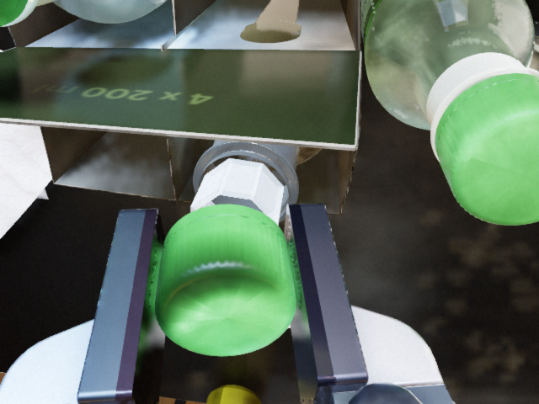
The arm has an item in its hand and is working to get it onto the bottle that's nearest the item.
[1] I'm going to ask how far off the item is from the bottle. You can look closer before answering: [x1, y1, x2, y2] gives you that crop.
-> [80, 110, 300, 330]
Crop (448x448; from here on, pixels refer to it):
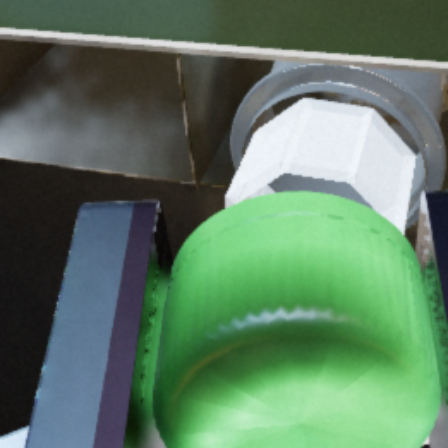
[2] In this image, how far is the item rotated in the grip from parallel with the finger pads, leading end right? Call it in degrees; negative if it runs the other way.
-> 0
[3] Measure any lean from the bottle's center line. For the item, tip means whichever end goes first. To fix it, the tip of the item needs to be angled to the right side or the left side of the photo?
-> It needs to be angled to the right side.
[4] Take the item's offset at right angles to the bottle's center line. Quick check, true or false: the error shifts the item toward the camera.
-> False
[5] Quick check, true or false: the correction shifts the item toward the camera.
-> True
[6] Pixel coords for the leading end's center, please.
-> (297, 290)
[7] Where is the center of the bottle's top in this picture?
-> (312, 239)
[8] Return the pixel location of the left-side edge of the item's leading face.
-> (170, 271)
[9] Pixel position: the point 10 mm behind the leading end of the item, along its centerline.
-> (298, 363)
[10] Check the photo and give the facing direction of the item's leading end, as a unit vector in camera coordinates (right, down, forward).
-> [-0.09, -0.58, 0.81]
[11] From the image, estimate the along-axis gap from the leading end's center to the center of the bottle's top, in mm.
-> 6.5
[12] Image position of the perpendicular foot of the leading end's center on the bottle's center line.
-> (300, 279)
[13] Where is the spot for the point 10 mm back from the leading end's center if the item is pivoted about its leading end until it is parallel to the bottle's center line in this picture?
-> (275, 362)
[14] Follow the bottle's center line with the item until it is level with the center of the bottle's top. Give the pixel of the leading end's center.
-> (310, 250)
